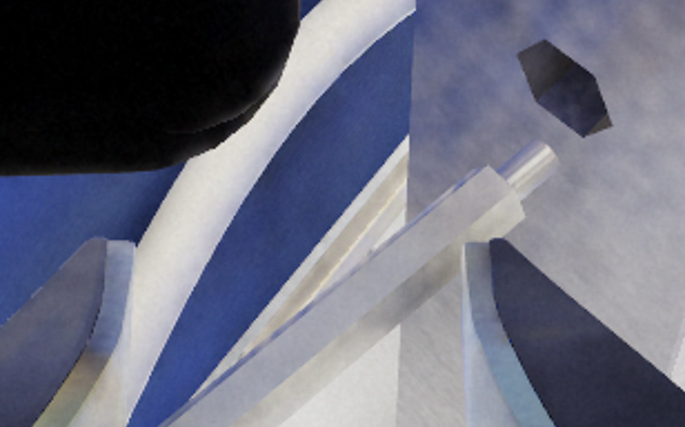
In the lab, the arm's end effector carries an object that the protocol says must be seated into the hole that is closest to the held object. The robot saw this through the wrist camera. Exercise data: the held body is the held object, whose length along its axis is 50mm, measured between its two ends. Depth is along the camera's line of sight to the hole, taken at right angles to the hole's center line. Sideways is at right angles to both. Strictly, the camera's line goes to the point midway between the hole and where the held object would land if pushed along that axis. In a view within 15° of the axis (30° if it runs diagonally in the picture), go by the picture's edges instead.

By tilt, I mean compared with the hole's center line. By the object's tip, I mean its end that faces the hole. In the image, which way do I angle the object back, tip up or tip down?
Tip up
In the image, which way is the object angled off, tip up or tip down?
Tip down
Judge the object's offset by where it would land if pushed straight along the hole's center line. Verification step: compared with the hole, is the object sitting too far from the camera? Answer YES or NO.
YES
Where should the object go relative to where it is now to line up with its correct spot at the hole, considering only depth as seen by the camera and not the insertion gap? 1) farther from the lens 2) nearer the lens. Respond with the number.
2
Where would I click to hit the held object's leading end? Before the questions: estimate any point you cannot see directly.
[547, 153]
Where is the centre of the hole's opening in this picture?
[564, 89]
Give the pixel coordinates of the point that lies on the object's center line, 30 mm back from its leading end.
[235, 412]
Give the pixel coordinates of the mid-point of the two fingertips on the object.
[279, 274]
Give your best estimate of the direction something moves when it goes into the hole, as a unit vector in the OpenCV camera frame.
[0.62, -0.59, 0.52]
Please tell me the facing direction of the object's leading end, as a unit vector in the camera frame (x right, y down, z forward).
[0.67, -0.54, 0.51]
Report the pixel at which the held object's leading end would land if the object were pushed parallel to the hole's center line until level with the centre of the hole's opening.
[579, 121]
